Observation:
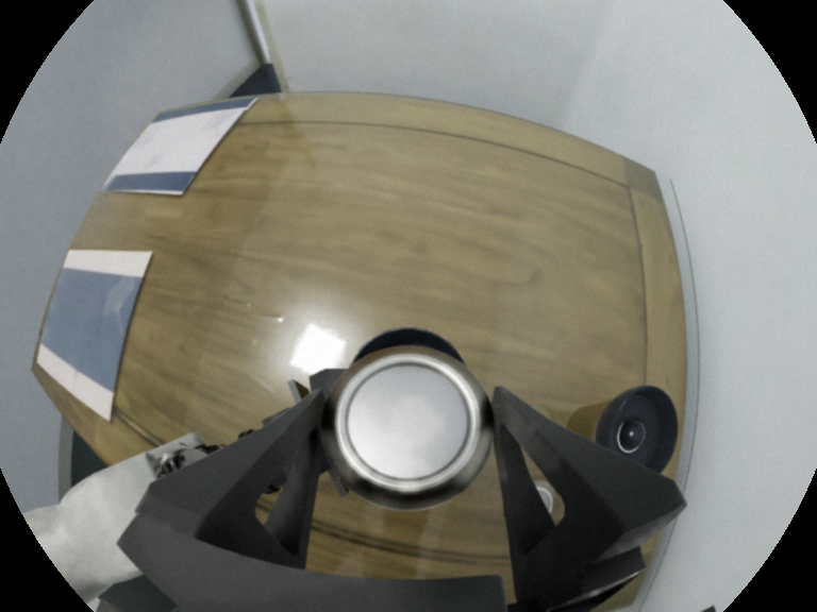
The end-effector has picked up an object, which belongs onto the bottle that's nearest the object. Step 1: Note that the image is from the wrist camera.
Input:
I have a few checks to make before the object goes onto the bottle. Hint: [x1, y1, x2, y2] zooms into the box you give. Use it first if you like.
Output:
[270, 250, 580, 560]
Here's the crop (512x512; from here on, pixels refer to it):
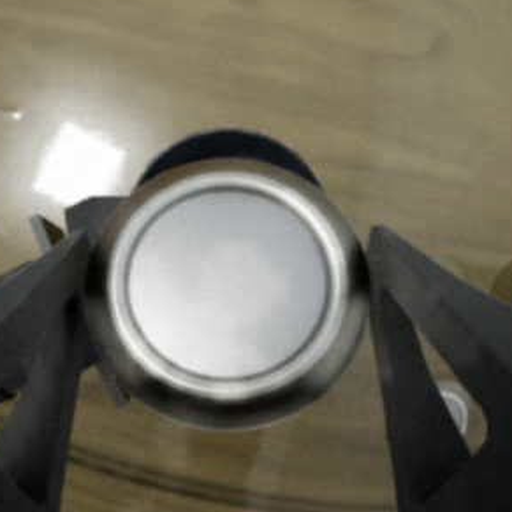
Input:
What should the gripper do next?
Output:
Swing the object's upper end 17° down in the image, pivoting on its lower end. Move the object 16.3 mm up in the image. Then push it straight on.
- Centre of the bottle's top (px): (227, 228)
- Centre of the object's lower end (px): (227, 292)
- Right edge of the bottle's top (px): (333, 226)
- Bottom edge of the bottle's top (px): (227, 333)
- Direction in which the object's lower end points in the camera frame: [0.00, 0.58, 0.82]
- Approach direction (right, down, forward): [0.01, 0.32, 0.95]
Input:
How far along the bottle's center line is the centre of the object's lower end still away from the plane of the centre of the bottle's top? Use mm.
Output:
Can't tell exactly from nearly end-on: roughly 21 to 36 mm. A look from the side would settle it.
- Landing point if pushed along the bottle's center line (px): (228, 286)
